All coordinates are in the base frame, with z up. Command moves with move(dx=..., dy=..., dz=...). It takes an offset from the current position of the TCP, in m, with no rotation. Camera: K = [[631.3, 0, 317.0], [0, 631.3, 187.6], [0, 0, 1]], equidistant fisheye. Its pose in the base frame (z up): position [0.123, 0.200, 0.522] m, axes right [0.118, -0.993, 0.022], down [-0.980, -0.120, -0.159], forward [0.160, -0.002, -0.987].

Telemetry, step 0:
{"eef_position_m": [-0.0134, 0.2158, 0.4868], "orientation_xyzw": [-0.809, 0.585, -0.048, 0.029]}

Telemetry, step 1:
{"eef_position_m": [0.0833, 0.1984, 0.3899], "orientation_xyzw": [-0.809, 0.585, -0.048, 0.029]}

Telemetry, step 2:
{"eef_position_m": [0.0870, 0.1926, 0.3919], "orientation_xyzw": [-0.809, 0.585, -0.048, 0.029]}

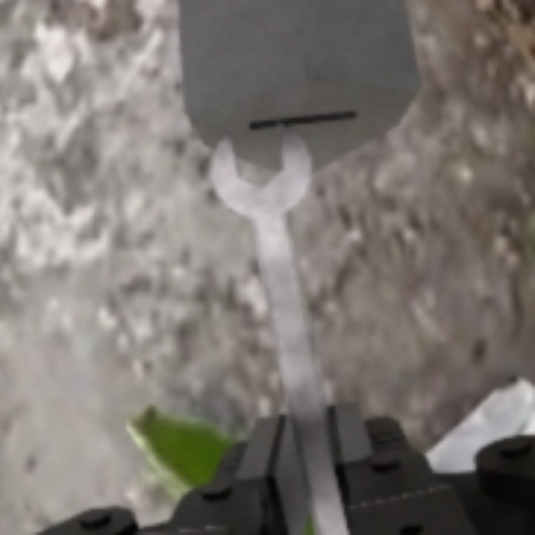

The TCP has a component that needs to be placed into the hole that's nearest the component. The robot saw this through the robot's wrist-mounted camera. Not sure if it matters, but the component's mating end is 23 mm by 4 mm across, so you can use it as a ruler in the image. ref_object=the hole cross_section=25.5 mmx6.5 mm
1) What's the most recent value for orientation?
[-0.809, 0.585, -0.048, 0.029]
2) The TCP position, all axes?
[0.0870, 0.1926, 0.3919]
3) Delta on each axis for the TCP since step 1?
[0.0037, -0.0058, 0.0020]
